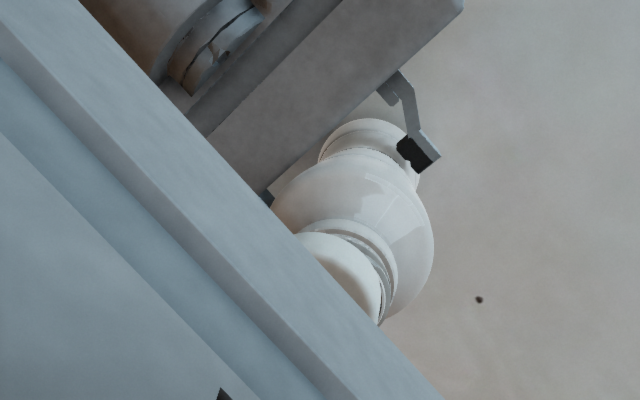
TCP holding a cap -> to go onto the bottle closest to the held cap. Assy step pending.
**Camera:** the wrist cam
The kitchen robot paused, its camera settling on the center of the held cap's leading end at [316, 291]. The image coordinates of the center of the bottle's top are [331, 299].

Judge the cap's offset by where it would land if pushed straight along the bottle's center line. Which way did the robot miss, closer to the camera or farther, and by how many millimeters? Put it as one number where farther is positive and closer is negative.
-2.7 mm

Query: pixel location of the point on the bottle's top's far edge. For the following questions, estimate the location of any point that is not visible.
[316, 342]

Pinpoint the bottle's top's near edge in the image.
[346, 251]

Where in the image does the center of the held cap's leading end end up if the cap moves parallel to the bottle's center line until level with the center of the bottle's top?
[318, 286]

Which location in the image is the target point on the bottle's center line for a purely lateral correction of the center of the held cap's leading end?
[329, 304]
